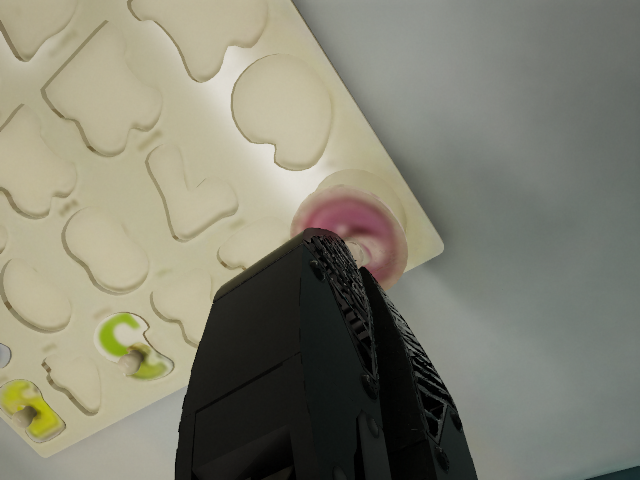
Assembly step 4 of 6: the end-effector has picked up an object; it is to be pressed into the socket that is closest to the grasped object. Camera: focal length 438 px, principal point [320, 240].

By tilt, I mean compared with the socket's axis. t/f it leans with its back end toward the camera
false
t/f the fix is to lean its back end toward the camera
true
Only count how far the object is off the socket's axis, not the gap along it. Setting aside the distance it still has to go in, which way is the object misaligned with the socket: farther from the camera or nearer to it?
Nearer
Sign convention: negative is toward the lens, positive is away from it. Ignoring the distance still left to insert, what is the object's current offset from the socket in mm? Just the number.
-3.7
